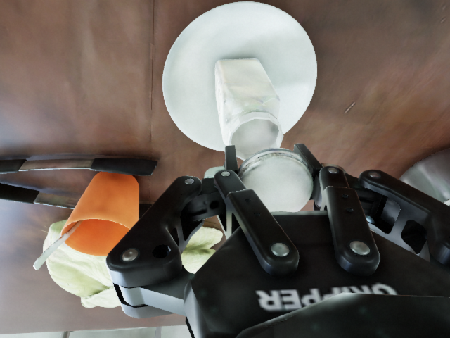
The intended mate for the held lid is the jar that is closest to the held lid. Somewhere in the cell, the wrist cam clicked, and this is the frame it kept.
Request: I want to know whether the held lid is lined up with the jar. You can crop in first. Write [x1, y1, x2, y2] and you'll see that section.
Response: [170, 90, 330, 250]
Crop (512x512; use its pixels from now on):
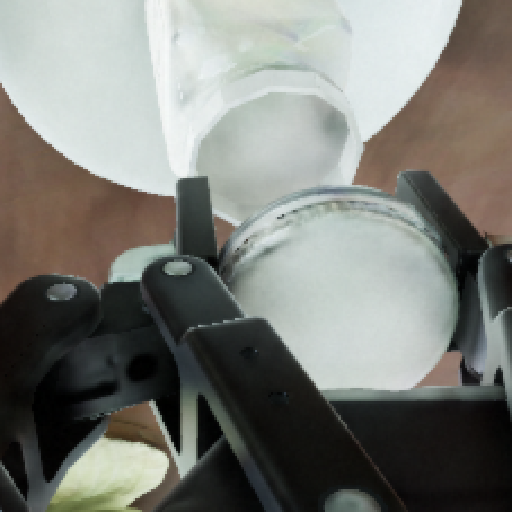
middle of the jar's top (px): [275, 162]
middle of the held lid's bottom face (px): [327, 293]
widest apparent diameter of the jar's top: 179 px
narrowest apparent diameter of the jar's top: 137 px
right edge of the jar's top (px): [361, 133]
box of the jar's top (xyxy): [187, 85, 361, 228]
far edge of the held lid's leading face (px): [356, 383]
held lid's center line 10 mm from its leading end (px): [337, 323]
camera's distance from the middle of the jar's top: 17.3 cm
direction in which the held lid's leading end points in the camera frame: [-0.01, -0.48, 0.88]
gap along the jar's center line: 37.4 mm
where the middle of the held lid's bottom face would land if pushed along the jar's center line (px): [286, 169]
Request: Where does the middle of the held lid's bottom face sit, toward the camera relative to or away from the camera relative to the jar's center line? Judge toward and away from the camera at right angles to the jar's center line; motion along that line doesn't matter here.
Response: away
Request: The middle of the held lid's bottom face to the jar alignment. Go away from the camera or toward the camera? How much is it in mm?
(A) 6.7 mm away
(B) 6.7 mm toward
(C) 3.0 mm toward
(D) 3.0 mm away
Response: C
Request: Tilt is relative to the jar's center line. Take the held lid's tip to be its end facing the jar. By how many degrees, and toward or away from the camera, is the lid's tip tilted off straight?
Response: 16 degrees, away from the camera.
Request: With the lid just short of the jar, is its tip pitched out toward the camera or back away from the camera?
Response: Back away from the camera
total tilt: 16°
